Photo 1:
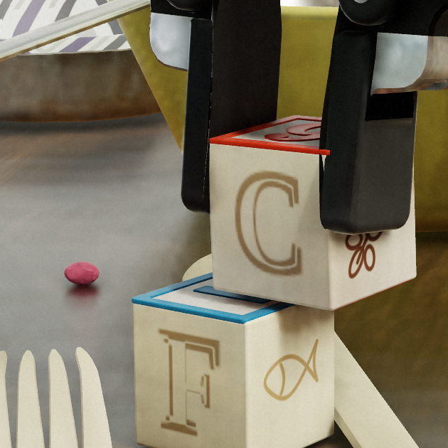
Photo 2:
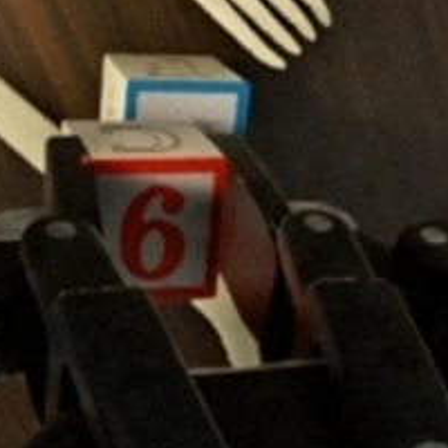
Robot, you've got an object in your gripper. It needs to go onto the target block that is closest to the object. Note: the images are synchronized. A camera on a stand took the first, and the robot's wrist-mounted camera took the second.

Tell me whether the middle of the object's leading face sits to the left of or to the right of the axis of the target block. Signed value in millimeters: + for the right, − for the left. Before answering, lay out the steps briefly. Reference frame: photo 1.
Leading end at [315, 284], target block at [232, 293]
Gap along the axis ≈ 1.7 mm
Pushed straight on, it lands at [315, 292]
Its miss has a component of 82.9 px to the right
Scale that way ≈ 5.11 px/mm
Offset = 82.9 / 5.11 = 16.2 mm
Answer: 16.2

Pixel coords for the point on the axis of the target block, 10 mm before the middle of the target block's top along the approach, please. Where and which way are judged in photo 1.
[231, 243]

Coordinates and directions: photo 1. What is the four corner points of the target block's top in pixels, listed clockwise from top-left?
[128, 297], [217, 267], [335, 288], [248, 321]

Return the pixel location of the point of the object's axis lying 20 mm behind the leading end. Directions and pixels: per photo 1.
[314, 184]

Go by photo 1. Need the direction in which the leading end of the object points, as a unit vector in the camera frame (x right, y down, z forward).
[0.03, 0.97, 0.23]

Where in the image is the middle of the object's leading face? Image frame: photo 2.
[124, 183]

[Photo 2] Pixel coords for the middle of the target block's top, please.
[183, 142]

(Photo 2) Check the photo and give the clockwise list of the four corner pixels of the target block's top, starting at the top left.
[122, 79], [250, 81], [239, 201], [115, 201]

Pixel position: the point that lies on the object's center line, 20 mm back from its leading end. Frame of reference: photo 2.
[139, 214]

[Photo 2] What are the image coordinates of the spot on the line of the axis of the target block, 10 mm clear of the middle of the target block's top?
[194, 154]

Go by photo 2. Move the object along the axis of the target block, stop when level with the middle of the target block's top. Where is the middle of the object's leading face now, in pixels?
[122, 181]
